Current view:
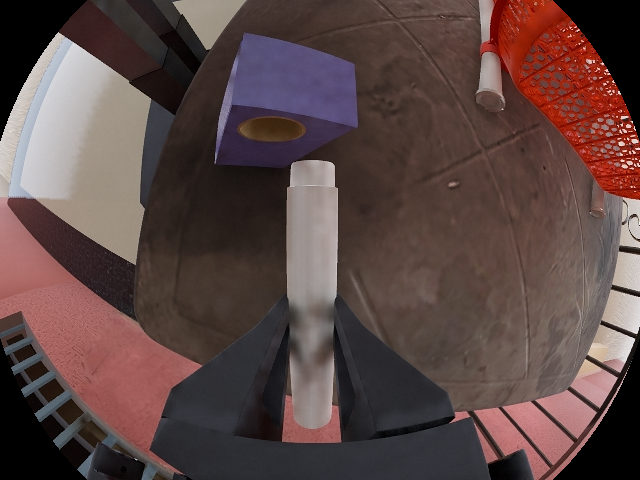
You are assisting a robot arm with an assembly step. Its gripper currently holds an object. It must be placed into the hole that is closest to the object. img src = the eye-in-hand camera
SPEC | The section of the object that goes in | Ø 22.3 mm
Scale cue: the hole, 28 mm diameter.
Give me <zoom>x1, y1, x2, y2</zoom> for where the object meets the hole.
<zoom>160, 0, 480, 320</zoom>
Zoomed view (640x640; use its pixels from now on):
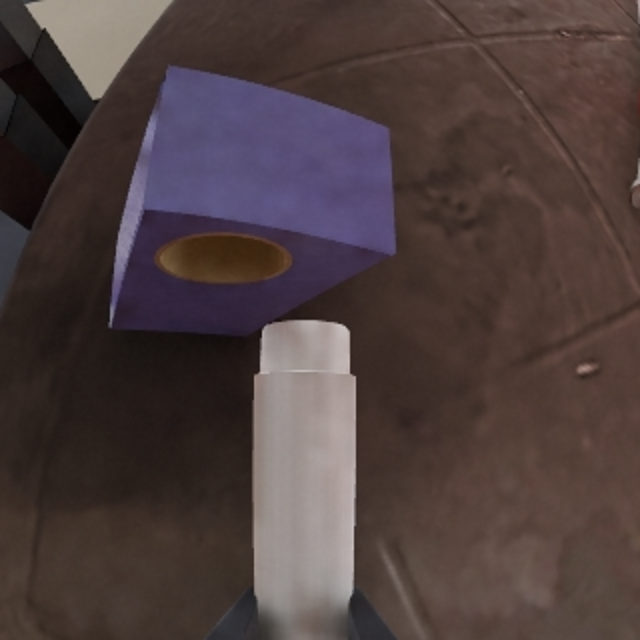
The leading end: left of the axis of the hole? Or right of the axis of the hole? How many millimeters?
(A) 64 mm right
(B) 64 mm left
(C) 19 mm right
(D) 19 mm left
C
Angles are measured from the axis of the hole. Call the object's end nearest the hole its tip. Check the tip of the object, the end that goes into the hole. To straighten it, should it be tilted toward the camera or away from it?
Away from it
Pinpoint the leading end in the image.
(305, 328)
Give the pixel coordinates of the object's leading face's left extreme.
(261, 327)
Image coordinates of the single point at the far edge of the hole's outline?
(227, 282)
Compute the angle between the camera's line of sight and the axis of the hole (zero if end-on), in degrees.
68°
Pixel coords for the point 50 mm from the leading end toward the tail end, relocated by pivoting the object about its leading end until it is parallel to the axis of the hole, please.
(305, 556)
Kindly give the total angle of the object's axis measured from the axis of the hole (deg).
4°
